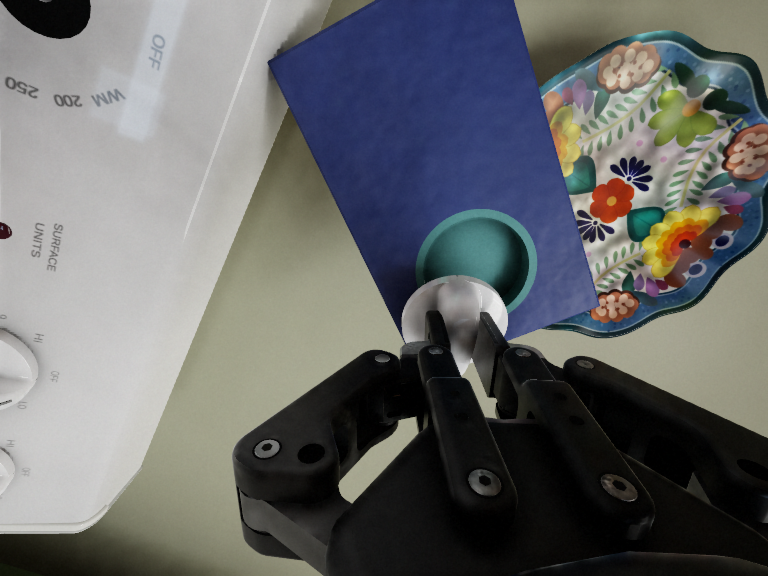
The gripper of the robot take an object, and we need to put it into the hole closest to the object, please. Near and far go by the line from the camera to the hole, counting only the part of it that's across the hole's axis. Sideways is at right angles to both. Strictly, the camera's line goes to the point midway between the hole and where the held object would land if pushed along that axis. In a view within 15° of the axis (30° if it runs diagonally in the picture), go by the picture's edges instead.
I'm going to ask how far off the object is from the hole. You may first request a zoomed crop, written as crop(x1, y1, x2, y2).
crop(330, 210, 650, 530)
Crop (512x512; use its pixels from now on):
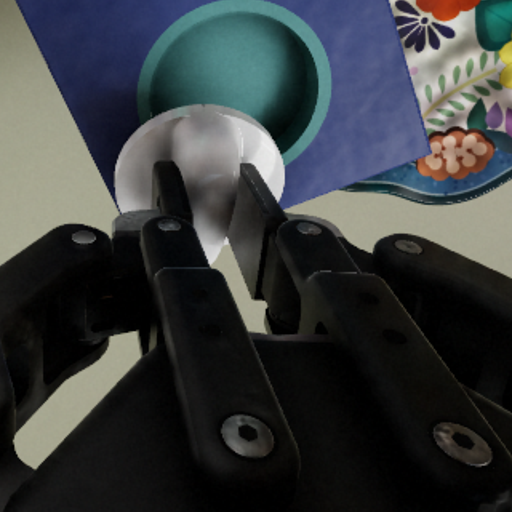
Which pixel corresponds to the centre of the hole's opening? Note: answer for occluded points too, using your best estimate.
(233, 96)
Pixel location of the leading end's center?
(196, 176)
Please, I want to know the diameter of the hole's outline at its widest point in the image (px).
172 px
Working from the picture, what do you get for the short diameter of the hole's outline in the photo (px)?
157 px
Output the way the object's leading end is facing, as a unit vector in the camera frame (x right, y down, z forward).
[0.01, -0.50, 0.87]
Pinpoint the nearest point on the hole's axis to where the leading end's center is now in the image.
(240, 105)
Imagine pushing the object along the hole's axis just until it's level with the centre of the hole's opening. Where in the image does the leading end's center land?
(191, 164)
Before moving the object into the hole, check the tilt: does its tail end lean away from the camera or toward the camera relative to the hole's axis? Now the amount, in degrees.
away, 9°
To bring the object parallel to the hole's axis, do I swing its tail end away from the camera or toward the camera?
toward
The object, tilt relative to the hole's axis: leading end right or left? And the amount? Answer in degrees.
right, 5°
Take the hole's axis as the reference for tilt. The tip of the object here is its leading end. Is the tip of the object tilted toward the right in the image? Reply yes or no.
yes
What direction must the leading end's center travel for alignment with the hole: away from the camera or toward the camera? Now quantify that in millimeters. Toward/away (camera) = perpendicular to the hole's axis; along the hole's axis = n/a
toward, 14.4 mm
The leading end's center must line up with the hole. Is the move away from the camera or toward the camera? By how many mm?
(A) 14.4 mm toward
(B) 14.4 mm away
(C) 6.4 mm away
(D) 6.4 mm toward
A
